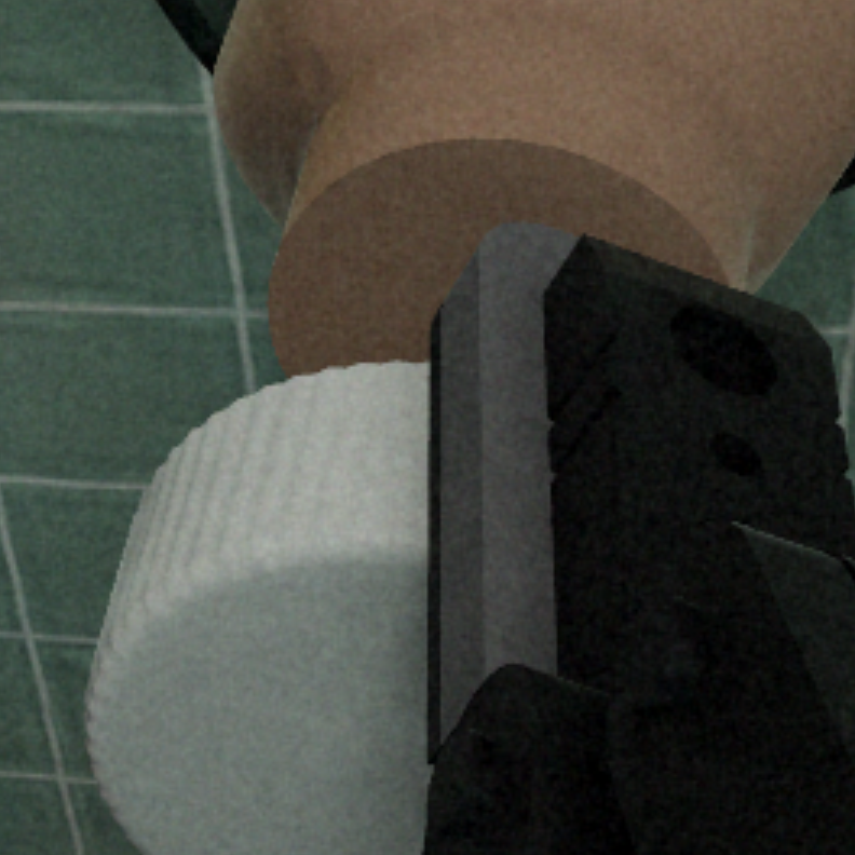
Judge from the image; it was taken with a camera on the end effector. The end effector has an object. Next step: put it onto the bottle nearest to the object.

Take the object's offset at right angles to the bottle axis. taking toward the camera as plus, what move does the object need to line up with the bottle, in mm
-2.1 mm
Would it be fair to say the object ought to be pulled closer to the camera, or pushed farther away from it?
pushed
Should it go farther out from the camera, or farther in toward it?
Farther out from the camera, 2.1 mm.
